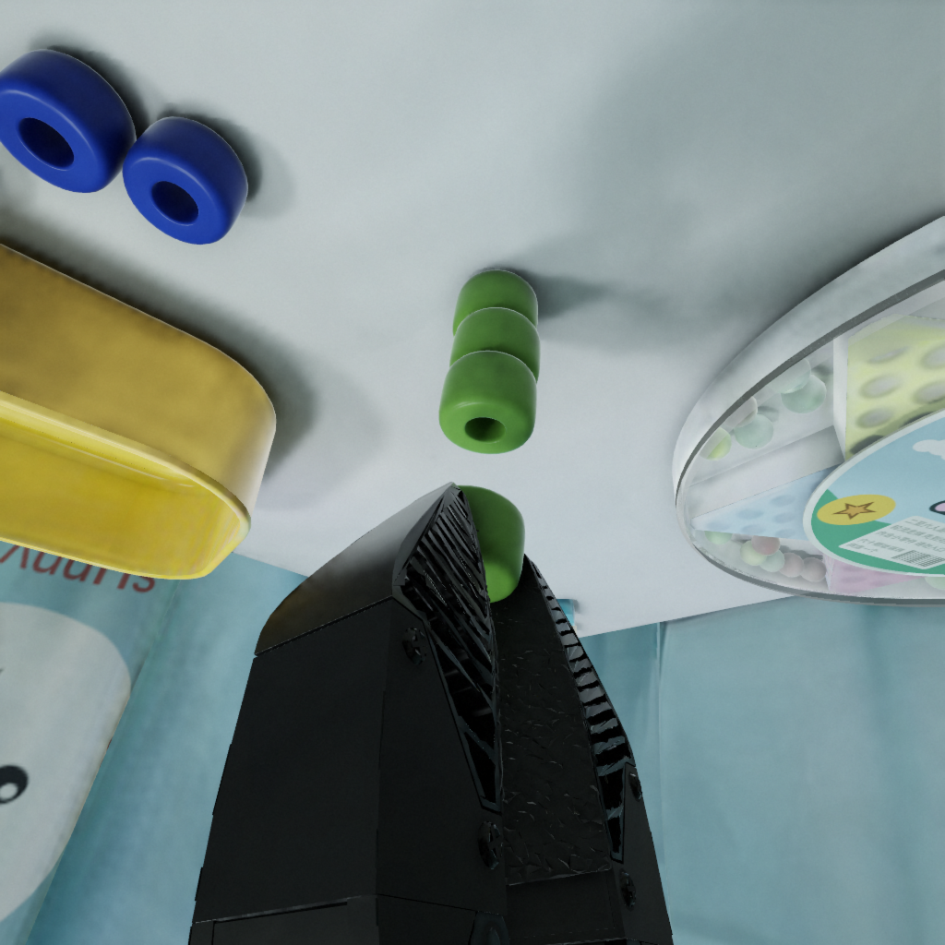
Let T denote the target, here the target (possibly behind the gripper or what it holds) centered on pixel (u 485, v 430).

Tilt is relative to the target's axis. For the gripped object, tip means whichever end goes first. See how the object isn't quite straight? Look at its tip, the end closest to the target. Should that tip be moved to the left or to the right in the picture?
Left
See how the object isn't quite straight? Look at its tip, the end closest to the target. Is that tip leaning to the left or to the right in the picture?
Right
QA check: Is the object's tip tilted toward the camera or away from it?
The tip is tilted 8° away from the camera.
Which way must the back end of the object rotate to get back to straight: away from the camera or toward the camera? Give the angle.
Away from the camera, 8°
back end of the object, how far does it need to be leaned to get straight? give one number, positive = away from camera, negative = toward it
+8°
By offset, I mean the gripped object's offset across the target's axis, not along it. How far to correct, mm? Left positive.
-0.7 mm
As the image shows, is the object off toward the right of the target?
No
